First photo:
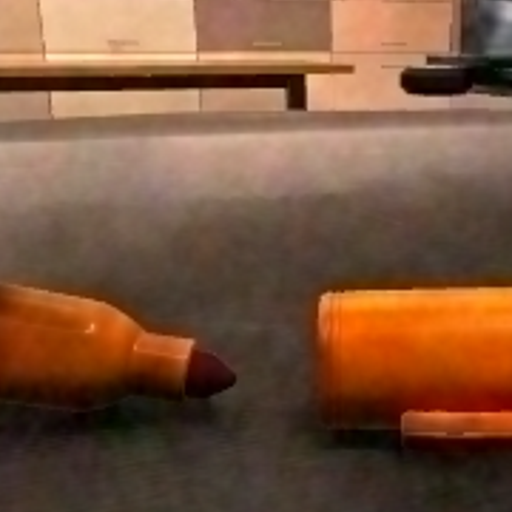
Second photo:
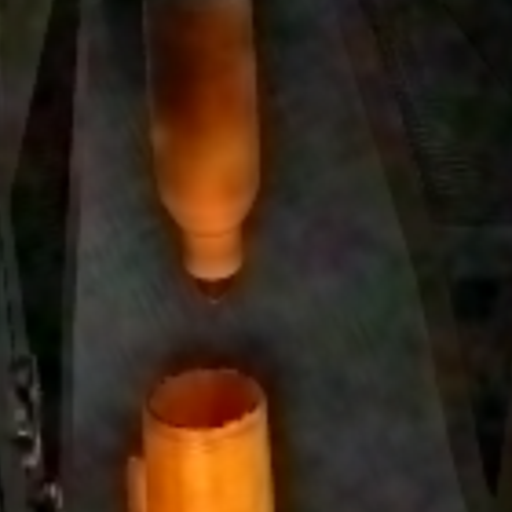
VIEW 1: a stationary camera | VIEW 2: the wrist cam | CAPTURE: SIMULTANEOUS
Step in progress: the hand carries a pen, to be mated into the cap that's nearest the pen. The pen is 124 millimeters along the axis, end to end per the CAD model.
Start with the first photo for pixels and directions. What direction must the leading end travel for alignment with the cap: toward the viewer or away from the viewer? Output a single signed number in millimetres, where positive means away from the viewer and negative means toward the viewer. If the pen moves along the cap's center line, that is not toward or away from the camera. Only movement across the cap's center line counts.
-3
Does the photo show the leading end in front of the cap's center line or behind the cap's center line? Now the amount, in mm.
Behind, 3 mm
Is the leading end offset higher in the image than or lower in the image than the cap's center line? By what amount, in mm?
Lower, 2 mm
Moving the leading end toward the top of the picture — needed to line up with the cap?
Yes
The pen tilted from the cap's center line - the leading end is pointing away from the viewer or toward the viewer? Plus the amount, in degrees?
Away, 5°
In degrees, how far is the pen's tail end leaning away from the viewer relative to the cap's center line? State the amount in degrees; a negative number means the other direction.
-5
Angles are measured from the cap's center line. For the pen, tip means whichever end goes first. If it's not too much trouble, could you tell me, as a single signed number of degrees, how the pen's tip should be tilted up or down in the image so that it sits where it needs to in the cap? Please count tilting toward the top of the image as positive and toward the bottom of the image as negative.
+10°
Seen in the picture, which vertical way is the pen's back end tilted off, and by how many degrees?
Up, 10°
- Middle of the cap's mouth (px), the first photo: (322,359)
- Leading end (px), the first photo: (236,380)
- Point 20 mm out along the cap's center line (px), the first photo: (115,362)
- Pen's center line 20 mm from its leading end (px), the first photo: (33,347)
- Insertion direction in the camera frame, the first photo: [1.00, -0.01, 0.02]
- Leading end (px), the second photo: (215,300)
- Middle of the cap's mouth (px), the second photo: (203,397)
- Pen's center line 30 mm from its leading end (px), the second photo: (199,45)
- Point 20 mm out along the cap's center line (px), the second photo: (192,210)
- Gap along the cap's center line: 9 mm
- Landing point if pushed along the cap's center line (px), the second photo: (220,382)
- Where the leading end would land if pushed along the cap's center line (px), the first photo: (325,378)
